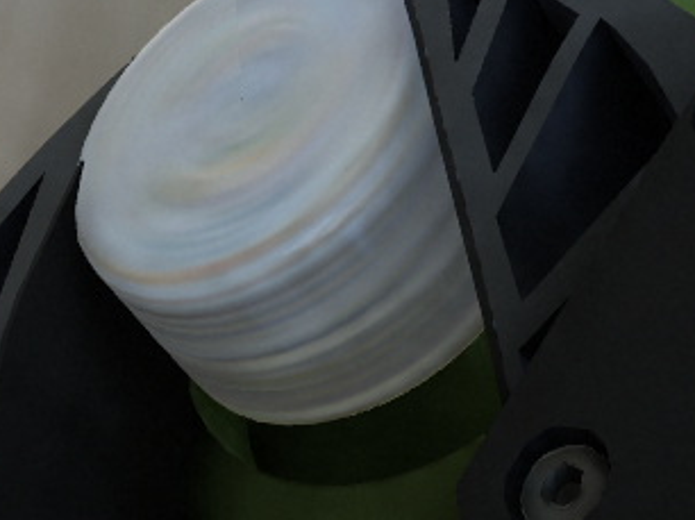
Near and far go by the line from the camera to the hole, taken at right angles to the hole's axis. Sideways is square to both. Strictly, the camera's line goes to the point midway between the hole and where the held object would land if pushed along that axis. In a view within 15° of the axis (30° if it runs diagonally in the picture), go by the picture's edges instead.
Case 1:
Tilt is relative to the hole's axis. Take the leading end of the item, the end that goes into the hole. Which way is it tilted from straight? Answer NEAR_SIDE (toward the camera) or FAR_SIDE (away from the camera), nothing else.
NEAR_SIDE
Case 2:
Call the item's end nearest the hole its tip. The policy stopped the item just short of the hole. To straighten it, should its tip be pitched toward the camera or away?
Its tip should be pitched away from the camera.
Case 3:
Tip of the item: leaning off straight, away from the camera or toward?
Toward
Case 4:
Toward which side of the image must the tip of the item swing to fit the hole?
Left
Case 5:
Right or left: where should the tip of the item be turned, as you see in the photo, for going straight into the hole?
left
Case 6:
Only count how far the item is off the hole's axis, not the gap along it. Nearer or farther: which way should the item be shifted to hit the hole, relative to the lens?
Nearer
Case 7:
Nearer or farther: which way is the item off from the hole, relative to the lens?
Farther
